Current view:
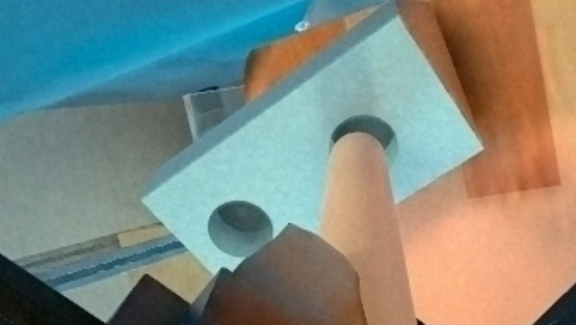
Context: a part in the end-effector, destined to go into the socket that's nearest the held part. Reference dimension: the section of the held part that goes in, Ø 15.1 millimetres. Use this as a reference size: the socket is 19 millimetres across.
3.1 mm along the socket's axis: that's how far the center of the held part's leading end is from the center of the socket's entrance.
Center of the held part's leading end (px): (357, 159)
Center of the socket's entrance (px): (363, 148)
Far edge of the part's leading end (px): (359, 186)
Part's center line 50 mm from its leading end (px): (360, 218)
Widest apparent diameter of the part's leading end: 56 px
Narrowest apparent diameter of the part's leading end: 54 px
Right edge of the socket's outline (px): (398, 146)
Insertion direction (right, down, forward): [-0.01, -0.52, 0.85]
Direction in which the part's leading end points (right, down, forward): [0.00, -0.37, 0.93]
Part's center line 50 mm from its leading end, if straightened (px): (362, 255)
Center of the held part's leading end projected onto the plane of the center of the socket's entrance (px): (357, 155)
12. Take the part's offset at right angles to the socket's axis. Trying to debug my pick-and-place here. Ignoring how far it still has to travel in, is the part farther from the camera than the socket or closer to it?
Farther
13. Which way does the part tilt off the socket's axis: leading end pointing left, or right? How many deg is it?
0°
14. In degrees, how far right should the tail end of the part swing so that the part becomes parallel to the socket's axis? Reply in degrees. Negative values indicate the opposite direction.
0
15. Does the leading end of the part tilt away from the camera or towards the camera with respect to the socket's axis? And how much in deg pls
Away, 10°
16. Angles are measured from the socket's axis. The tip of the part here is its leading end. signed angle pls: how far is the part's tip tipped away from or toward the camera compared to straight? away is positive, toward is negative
+10°
